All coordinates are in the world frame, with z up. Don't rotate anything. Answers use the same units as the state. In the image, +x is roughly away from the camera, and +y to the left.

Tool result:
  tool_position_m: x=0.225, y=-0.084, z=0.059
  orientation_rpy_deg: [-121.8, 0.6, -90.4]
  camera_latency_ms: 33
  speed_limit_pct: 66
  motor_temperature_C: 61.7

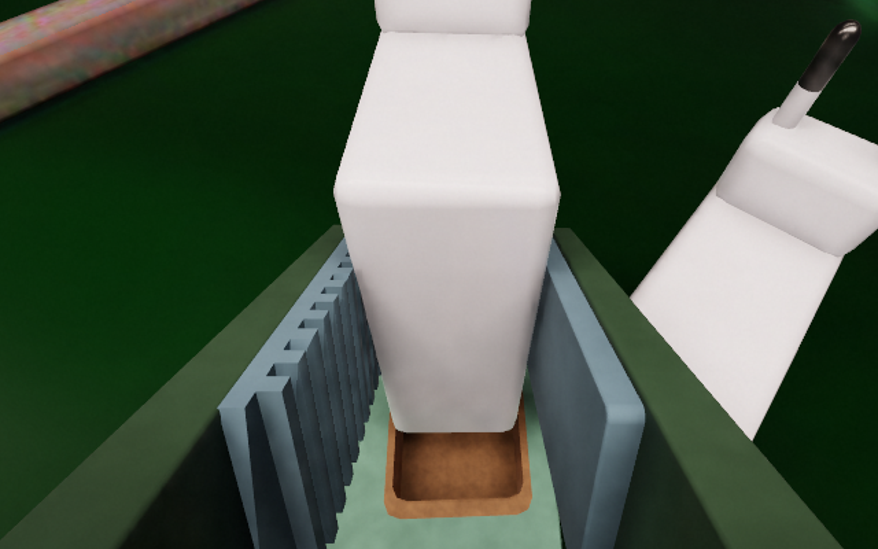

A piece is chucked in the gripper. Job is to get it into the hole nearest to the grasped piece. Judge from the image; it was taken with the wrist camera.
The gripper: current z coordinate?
0.059 m

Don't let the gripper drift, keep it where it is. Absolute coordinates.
x=0.225, y=-0.084, z=0.059

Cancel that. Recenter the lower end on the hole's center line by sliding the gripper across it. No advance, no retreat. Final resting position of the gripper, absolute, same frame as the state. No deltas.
x=0.216, y=-0.084, z=0.059
